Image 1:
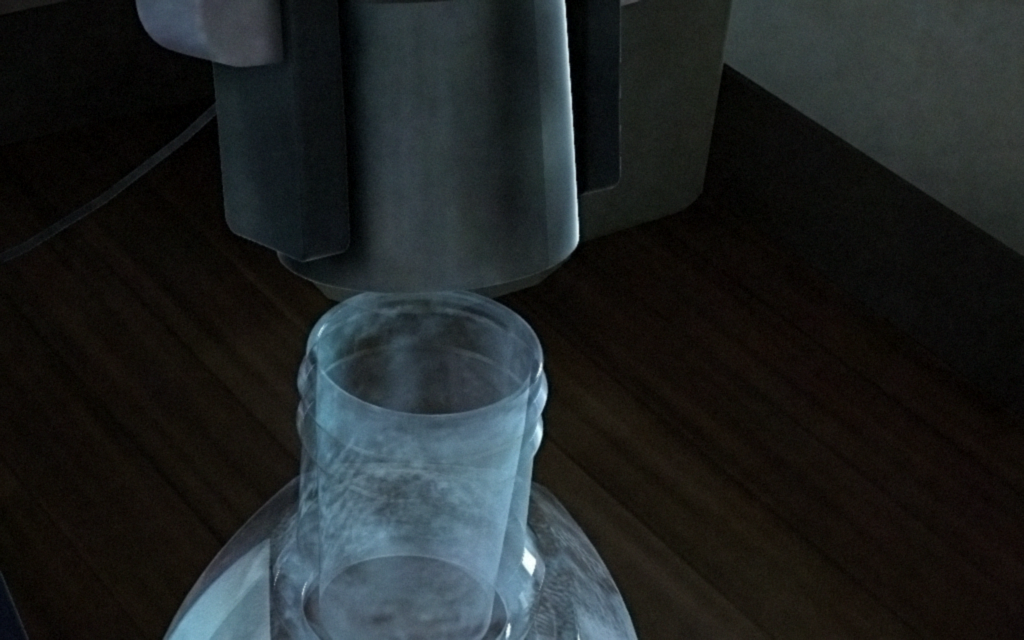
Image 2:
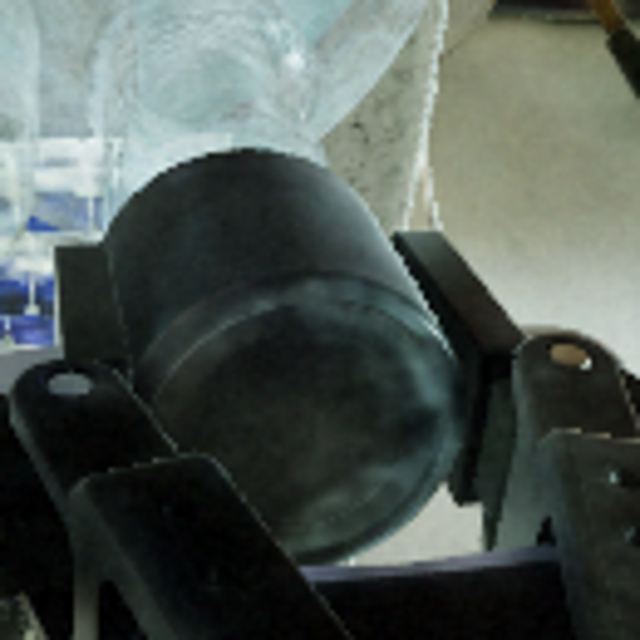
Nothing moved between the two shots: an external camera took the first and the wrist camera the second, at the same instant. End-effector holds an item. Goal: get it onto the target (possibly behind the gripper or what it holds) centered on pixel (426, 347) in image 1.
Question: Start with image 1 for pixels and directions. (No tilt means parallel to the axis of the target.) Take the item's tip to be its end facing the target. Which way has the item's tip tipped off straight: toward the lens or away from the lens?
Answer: Toward the lens, by 15°.
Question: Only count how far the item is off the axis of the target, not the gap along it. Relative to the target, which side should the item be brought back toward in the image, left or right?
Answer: Right
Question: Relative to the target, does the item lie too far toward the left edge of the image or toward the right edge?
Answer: It lies too far toward the left edge.
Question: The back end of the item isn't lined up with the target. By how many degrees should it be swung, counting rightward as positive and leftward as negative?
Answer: +7°
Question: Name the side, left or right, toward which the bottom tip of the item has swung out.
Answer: right
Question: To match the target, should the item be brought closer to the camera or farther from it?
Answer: Closer
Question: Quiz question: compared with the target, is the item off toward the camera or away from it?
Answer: Away from it
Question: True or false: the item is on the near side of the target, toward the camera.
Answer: False
